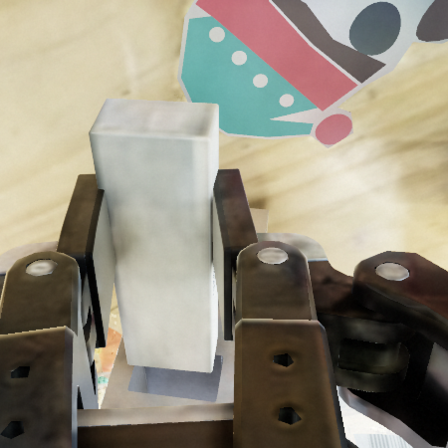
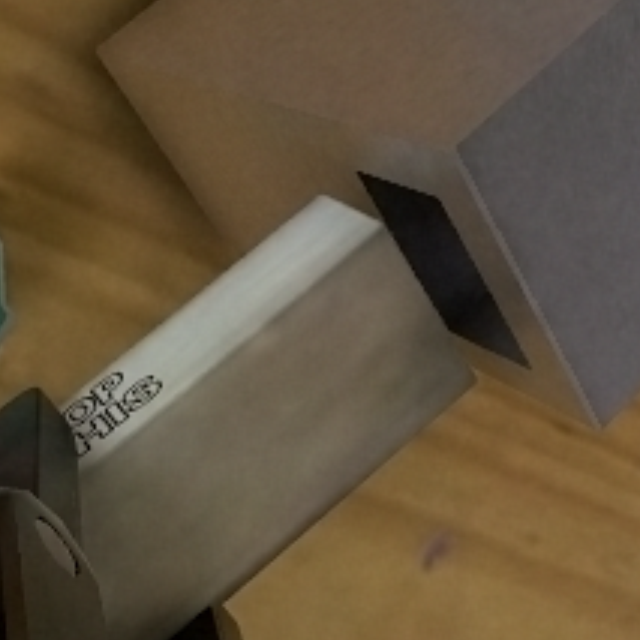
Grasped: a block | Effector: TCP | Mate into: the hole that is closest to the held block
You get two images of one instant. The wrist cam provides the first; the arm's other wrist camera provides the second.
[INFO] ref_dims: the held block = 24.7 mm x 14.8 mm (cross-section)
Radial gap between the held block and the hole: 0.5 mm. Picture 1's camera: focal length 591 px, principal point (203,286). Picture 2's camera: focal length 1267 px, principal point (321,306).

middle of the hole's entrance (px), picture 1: (176,372)
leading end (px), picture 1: (173,349)
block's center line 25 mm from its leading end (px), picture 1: (169,289)
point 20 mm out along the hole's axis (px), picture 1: (172,332)
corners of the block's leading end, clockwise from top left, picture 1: (138,327), (218,334), (212,374), (127,365)
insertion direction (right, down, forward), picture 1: [0.02, 0.65, 0.76]
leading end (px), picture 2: (401,286)
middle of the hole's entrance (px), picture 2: (444,270)
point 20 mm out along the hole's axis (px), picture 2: (314,390)
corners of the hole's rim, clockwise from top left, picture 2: (354,169), (438,197), (533,371), (448,331)
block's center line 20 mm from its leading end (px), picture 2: (269,398)
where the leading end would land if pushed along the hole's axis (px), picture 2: (420,269)
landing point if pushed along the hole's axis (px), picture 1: (174,355)
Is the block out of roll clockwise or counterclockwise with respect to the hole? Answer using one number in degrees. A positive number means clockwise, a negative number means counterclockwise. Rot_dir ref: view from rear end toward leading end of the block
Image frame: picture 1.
-1.6
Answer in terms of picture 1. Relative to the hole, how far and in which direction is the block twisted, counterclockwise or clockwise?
It's twisted 1.6° counterclockwise.
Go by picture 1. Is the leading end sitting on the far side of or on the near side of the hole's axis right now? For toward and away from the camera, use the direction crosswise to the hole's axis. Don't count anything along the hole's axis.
far side
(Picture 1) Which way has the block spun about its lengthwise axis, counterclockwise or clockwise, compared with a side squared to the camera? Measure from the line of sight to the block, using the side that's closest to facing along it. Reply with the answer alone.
clockwise
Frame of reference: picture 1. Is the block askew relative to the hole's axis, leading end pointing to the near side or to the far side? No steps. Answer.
near side
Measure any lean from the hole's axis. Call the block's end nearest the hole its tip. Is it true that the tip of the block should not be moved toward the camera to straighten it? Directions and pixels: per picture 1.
Yes
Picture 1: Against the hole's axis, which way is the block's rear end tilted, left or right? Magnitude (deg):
1.0° right
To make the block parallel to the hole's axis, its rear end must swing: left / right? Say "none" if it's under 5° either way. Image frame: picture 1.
none
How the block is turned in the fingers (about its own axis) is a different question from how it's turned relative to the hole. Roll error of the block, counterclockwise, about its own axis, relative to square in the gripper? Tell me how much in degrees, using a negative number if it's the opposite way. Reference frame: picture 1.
-11.1
